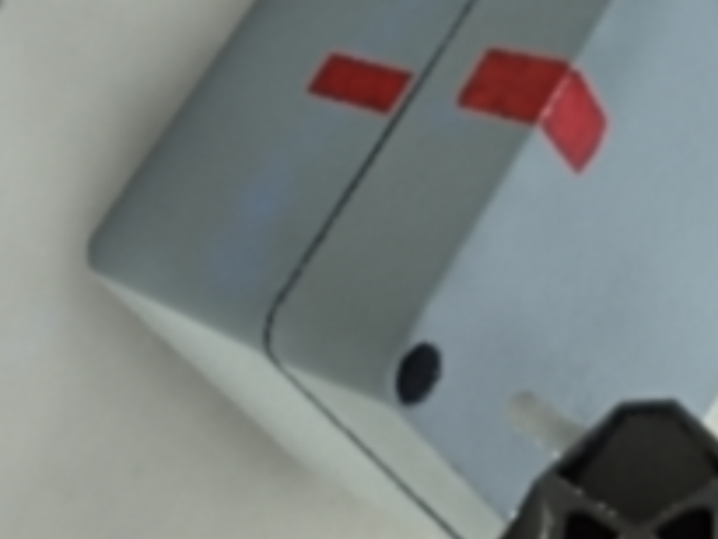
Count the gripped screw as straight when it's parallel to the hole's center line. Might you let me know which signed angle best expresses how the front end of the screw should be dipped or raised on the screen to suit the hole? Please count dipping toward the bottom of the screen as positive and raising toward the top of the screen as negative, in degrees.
+8°

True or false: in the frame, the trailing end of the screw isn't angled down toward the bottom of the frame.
False

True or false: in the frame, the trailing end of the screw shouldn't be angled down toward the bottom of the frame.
True

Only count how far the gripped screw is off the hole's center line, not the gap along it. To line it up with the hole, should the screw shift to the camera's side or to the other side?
the other side

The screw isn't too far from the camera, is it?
No, it isn't.

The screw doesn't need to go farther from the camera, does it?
Yes, it does.

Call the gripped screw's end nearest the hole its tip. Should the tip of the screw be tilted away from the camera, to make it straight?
No

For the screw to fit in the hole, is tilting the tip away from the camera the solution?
No

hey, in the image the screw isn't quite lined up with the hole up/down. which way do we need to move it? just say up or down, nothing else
down

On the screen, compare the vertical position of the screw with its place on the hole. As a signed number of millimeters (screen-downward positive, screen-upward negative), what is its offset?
-1 mm
